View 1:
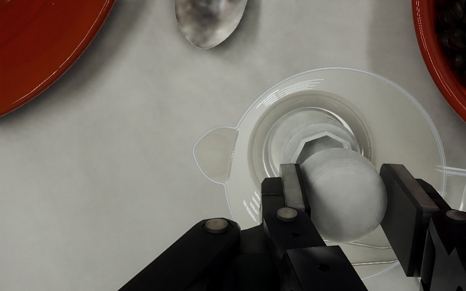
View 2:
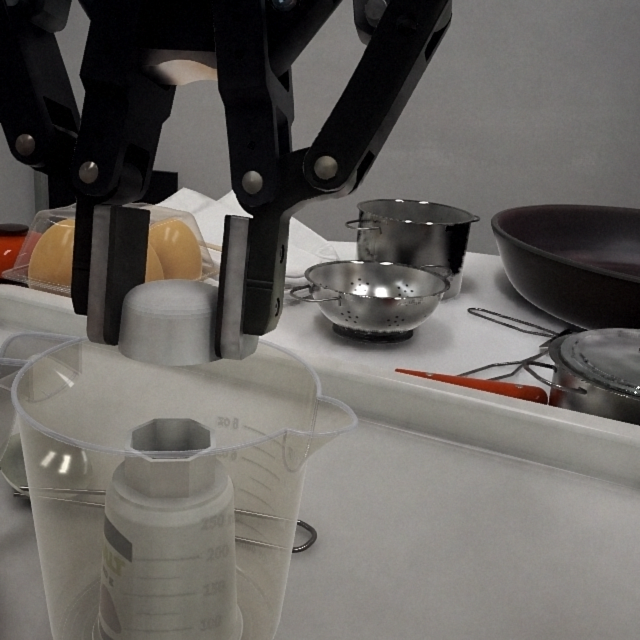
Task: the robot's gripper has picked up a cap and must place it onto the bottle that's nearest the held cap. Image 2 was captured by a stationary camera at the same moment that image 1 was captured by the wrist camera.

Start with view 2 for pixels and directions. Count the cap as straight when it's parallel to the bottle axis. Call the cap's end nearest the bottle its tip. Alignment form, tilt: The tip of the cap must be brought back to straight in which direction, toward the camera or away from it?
The tip must be brought back 3° away from the camera.

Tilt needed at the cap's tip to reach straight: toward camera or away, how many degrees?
Away, 3°

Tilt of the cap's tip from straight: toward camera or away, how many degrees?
Toward, 3°

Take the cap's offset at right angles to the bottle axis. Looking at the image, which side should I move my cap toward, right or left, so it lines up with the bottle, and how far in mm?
Left, 1.4 mm

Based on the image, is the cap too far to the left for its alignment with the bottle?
No

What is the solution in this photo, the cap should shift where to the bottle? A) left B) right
A

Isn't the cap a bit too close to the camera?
No
